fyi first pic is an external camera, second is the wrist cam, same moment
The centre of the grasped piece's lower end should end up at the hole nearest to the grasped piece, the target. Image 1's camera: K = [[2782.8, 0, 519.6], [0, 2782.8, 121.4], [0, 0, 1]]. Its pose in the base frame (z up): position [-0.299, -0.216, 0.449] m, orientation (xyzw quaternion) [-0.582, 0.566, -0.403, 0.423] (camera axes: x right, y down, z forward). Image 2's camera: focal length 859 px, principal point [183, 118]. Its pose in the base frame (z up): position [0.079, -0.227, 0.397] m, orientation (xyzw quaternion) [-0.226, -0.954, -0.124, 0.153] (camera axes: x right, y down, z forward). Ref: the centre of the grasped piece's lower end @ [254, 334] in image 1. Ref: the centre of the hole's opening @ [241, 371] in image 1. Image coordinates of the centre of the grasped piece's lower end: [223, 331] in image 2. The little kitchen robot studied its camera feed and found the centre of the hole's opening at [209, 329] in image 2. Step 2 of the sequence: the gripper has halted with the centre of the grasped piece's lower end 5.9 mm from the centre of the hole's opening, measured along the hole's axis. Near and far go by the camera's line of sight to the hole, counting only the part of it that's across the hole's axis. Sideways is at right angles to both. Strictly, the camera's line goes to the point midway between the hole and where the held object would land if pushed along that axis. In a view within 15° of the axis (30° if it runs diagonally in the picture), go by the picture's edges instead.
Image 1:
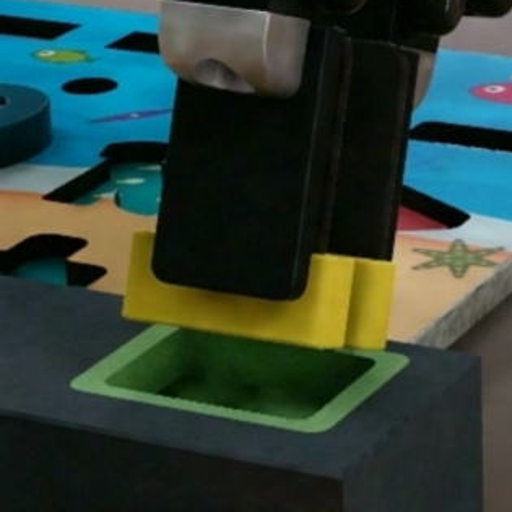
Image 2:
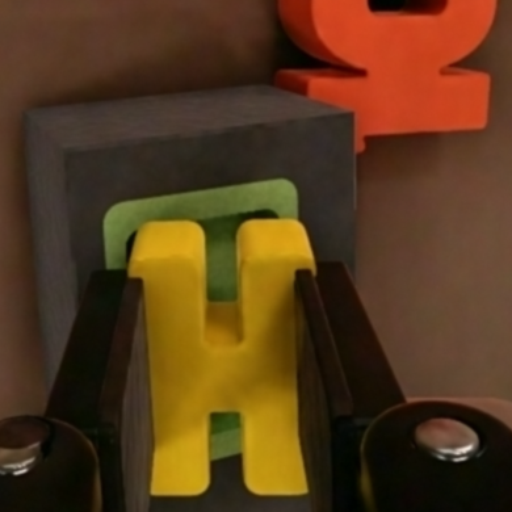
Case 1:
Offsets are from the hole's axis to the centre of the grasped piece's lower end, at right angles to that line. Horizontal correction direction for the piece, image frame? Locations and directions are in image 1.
left

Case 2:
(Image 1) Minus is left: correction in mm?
-2 mm

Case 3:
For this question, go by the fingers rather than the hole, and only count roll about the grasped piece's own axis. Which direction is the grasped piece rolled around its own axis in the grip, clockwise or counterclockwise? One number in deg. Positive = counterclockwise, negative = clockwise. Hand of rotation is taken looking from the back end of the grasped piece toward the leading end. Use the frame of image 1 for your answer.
-2

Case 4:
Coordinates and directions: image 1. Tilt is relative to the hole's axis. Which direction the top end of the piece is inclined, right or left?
It is inclined to the right.

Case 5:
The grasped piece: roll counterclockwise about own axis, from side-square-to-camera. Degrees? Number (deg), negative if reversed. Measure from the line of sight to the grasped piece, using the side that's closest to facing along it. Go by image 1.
-28

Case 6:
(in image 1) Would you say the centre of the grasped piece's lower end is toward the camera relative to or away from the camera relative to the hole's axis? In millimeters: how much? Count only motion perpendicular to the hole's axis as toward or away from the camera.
Toward, 1 mm

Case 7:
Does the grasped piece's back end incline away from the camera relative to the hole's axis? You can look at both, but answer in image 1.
Yes
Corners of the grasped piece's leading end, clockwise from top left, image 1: [115, 317], [194, 322], [390, 351], [318, 348]
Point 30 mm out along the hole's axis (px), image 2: [312, 437]
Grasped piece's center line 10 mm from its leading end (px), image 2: [224, 368]
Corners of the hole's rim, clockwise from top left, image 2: [124, 231], [279, 206], [284, 416], [138, 453]
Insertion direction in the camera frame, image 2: [-0.35, -0.17, 0.92]
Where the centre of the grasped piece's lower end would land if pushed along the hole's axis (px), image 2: [206, 315]
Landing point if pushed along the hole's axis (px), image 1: [255, 373]

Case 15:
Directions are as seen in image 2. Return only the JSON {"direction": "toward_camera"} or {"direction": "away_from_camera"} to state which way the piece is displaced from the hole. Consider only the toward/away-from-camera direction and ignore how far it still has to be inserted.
{"direction": "toward_camera"}

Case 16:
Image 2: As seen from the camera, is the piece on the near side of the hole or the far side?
near
